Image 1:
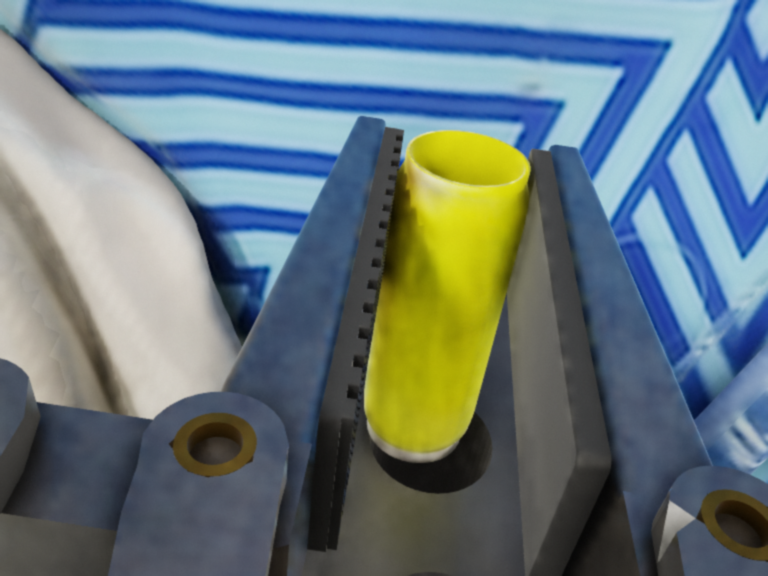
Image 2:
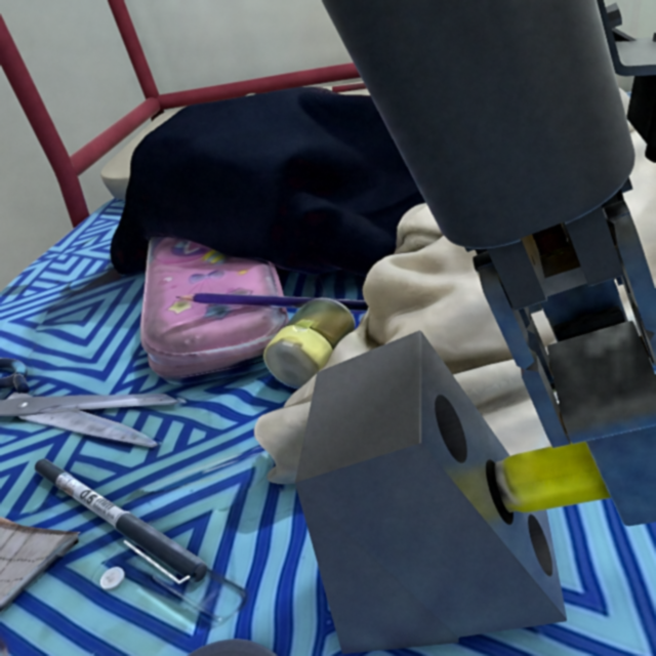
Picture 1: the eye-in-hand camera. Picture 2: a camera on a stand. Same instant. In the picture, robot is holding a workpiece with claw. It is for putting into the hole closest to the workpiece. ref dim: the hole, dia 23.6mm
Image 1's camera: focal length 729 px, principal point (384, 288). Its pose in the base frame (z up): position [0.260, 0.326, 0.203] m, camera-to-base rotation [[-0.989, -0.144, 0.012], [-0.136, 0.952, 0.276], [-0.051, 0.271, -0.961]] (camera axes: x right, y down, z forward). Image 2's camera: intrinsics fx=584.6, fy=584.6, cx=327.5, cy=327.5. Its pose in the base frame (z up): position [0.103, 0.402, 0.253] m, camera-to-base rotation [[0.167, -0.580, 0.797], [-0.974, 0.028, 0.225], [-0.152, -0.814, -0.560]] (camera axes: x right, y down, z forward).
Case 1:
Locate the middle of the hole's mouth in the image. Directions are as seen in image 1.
(431, 439)

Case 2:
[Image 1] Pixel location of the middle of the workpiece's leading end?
(413, 425)

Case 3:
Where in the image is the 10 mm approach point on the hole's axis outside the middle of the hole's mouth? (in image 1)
(439, 405)

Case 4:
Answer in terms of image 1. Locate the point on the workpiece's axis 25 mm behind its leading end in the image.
(434, 326)

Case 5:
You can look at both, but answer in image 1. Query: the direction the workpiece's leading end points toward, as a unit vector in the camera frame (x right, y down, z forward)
[-0.11, 0.80, 0.59]

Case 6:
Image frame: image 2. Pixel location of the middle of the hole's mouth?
(499, 491)

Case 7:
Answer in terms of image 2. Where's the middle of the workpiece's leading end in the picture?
(503, 486)

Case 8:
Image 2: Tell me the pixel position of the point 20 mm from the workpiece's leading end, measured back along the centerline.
(558, 475)

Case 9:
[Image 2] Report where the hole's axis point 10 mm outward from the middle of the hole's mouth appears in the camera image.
(526, 484)

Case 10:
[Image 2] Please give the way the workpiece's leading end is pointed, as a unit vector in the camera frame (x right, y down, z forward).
[-0.86, 0.31, 0.41]

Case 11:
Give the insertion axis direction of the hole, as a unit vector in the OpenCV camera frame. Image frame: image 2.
[-0.82, 0.37, 0.44]

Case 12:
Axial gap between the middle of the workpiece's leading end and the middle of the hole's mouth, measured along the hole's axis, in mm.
1 mm

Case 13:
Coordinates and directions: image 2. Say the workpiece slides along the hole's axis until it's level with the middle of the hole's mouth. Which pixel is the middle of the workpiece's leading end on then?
(501, 487)

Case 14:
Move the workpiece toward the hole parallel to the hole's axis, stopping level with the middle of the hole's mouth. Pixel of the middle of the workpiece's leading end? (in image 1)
(413, 428)

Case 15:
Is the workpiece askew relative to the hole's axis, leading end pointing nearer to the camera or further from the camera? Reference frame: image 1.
Nearer

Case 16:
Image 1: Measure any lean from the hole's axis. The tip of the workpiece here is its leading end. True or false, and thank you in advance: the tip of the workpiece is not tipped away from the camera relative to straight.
True

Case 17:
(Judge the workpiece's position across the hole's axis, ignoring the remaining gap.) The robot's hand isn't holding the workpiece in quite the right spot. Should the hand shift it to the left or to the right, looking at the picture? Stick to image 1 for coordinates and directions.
It should shift it to the right.

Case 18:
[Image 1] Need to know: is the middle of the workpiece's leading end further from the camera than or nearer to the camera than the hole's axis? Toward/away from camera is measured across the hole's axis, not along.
Further

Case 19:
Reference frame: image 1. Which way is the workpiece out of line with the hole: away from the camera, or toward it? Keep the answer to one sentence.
It is out of line away from the camera.
